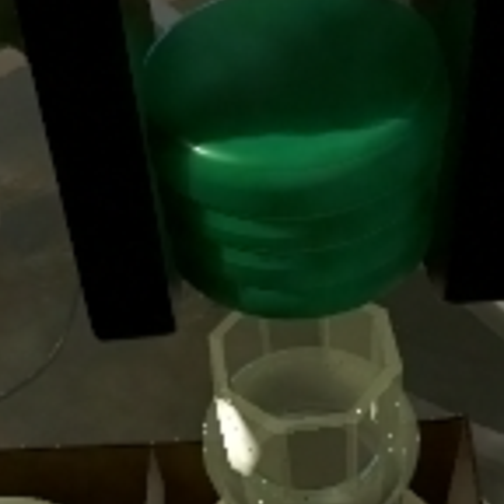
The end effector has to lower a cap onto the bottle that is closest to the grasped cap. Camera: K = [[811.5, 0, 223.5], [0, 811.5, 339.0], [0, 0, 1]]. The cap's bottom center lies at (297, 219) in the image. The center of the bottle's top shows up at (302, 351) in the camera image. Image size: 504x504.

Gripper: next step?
Move the cap 6 mm to the near side. Then slide it straight on.
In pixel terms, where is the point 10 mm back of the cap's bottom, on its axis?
(292, 136)
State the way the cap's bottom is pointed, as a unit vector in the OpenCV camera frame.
[0.11, 0.59, 0.80]
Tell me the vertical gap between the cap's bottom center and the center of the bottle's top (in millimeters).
13
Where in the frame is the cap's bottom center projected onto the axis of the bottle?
(295, 265)
